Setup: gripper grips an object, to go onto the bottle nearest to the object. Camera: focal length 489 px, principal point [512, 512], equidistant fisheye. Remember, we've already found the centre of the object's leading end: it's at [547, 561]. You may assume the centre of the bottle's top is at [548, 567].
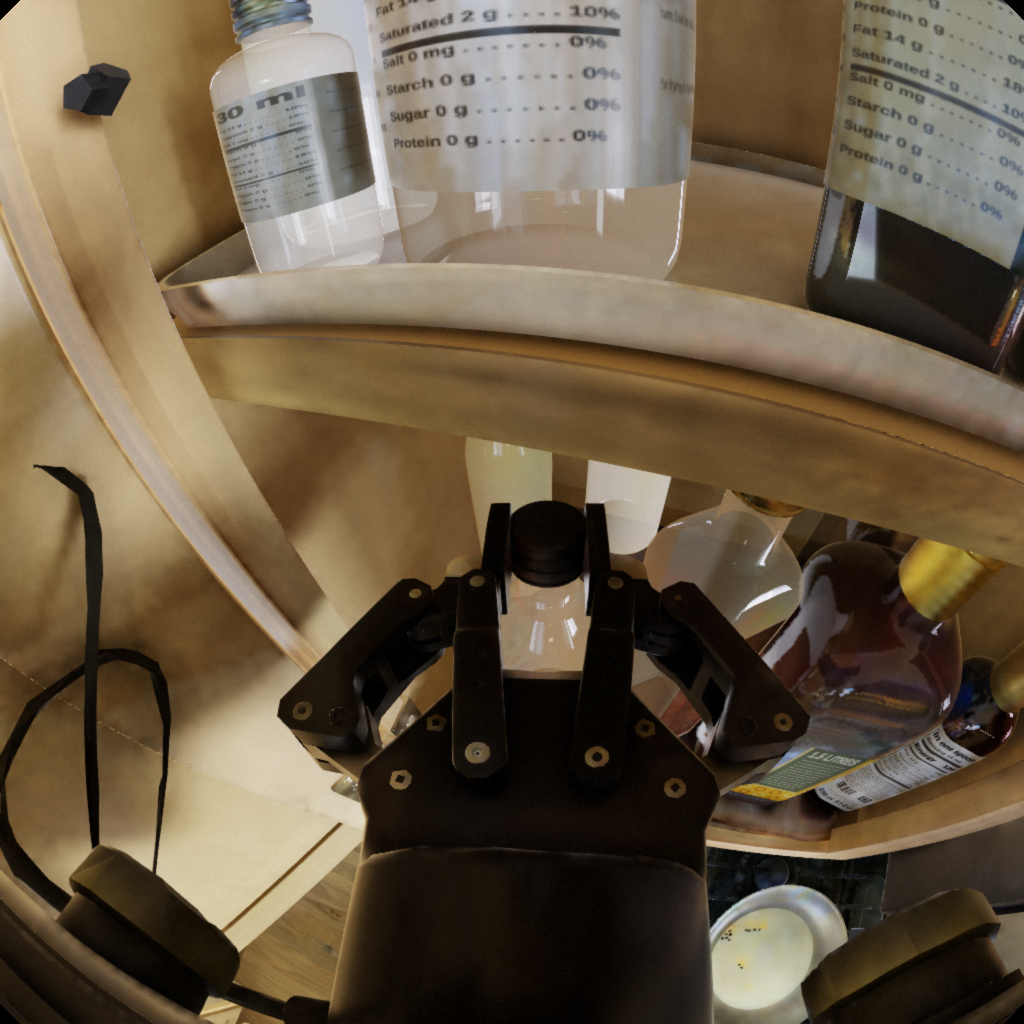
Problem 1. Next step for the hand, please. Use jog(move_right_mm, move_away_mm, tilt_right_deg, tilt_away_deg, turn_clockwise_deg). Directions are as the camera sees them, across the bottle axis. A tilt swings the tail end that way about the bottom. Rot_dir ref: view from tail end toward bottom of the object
jog(0.2, 0.4, 0, -13, 0)

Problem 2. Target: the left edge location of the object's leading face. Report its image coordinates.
[509, 561]

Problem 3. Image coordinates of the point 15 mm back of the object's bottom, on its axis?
[547, 530]

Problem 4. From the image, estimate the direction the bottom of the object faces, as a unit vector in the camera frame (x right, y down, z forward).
[0.05, 0.81, 0.59]

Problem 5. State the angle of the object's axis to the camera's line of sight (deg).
48°

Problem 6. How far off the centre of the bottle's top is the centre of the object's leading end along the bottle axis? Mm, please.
5.0 mm

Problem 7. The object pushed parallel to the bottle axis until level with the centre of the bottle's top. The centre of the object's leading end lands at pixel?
[547, 568]
